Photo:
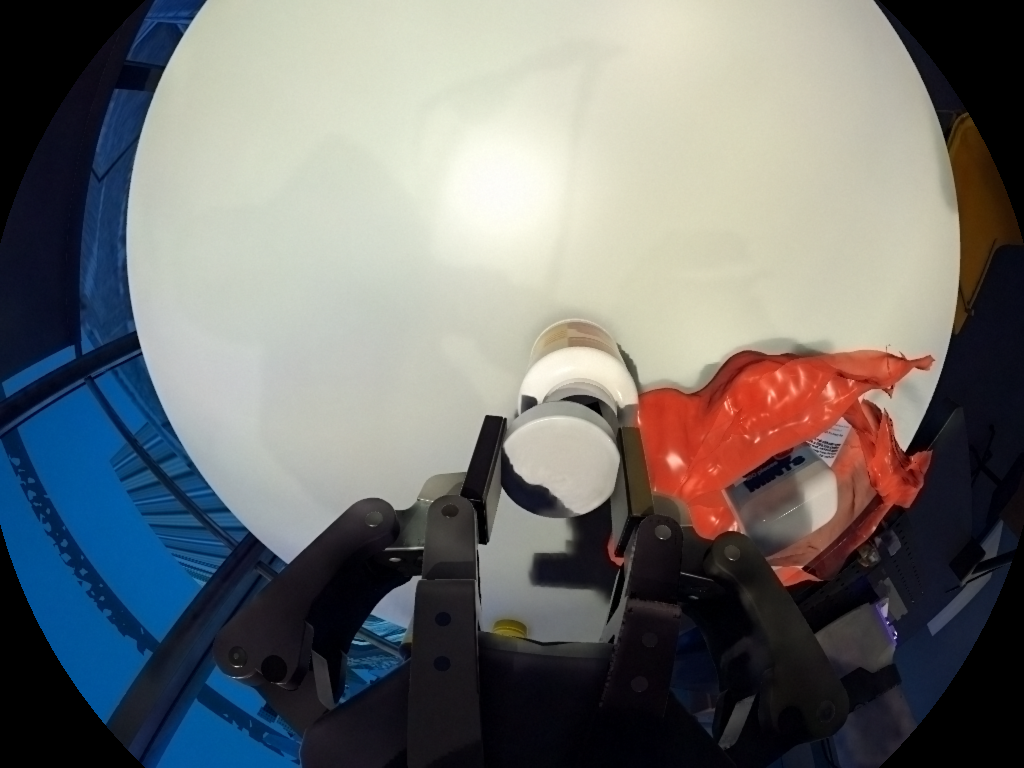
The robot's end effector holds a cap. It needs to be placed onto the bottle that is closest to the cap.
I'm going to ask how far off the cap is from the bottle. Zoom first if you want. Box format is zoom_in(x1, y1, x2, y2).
zoom_in(460, 310, 670, 520)
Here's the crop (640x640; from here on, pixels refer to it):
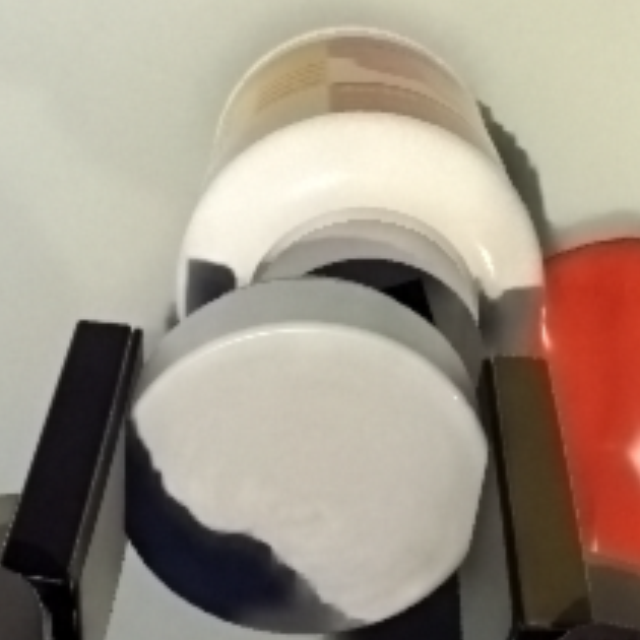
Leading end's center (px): [304, 419]
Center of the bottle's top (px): [365, 369]
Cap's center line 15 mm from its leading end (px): [302, 492]
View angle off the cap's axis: 31.0°
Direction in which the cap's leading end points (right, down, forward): [0.13, -0.36, 0.92]
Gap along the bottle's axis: 17.9 mm
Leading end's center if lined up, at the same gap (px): [368, 444]
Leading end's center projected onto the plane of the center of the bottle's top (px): [307, 346]
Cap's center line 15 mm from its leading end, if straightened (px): [300, 494]

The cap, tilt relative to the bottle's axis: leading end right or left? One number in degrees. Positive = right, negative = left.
-0.8

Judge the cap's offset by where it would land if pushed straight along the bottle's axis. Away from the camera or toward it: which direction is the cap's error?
Toward the camera.
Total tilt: 0.9°
